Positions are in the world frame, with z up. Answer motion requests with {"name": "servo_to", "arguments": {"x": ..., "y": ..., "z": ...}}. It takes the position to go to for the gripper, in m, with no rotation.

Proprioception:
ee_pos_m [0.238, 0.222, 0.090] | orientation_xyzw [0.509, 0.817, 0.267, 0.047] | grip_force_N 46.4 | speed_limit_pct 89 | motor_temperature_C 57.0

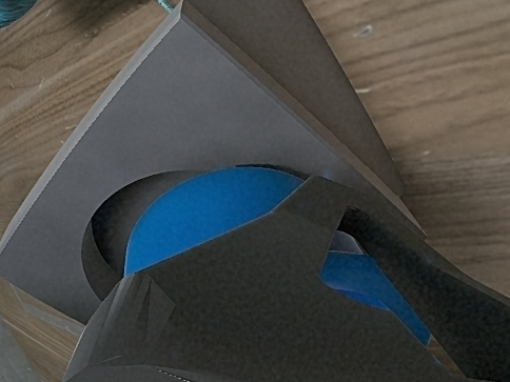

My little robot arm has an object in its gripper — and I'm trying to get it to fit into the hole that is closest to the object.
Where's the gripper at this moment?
[0.238, 0.222, 0.090]
